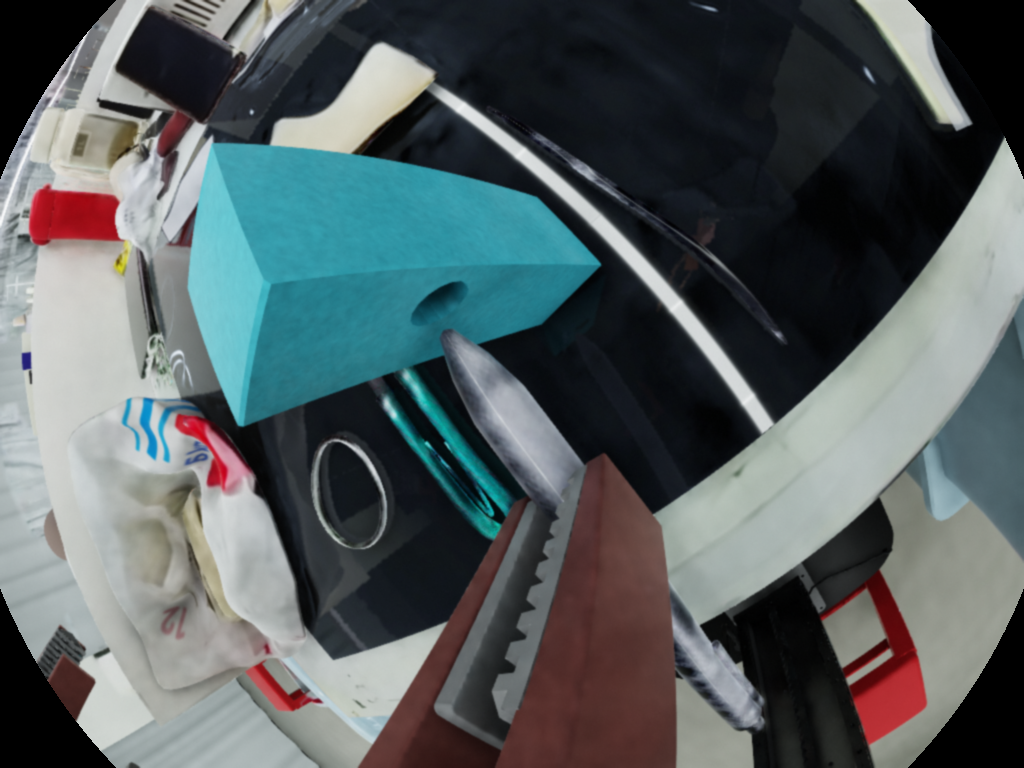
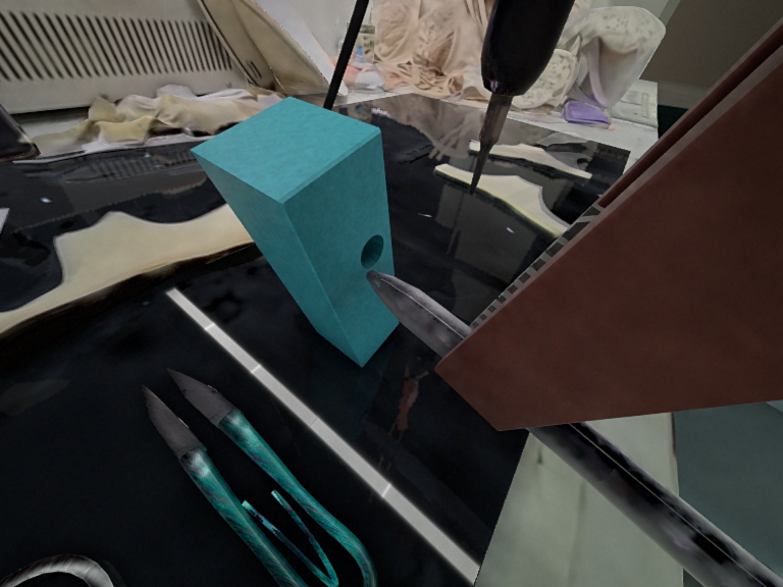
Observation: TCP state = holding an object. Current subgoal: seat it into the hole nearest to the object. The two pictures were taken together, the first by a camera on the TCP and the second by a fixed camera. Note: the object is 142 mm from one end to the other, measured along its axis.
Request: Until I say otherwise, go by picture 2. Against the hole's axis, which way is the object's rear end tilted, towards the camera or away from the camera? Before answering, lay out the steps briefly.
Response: Leading end at [367, 272]
50 mm back along its center line: [515, 393]
If it were straight, that would be at [532, 374]
The difference has a component of 1.9 px away from the camera
At about 0.81 px/mm, that's 1.9 / 0.81 = 2.3 mm
Its rear end leans asin(2.3 / 50) = 3° that way, so its leading end points towards the camera
Answer: Away

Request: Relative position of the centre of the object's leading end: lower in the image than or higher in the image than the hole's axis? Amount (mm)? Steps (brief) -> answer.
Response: Leading end at [367, 272], hole at [372, 252]
Gap along the axis ≈ 1.7 mm
Pushed straight in, it lands at [362, 269]
Its miss has a component of 20.2 px down in the image
Scale that way ≈ 3.38 px/mm
Offset = 20.2 / 3.38 = 6.0 mm
Answer: Lower, 6.0 mm

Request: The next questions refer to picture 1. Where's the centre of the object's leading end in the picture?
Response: [442, 329]

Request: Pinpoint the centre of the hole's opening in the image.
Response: [440, 304]

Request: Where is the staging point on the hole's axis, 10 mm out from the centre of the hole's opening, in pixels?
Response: [476, 351]

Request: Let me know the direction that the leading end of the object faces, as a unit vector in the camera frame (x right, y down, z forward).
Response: [-0.61, -0.80, 0.00]

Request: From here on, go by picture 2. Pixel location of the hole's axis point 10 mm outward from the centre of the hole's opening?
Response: [399, 267]

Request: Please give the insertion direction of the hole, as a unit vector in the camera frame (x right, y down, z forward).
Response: [-0.78, -0.49, 0.37]

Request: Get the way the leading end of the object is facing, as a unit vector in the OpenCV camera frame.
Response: [-0.73, -0.60, 0.32]

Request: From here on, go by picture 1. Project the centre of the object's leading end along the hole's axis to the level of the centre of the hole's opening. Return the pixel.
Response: [437, 322]

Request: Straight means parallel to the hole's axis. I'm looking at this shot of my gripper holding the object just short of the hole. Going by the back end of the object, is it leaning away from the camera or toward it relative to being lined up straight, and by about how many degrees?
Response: Away from the camera, 7°
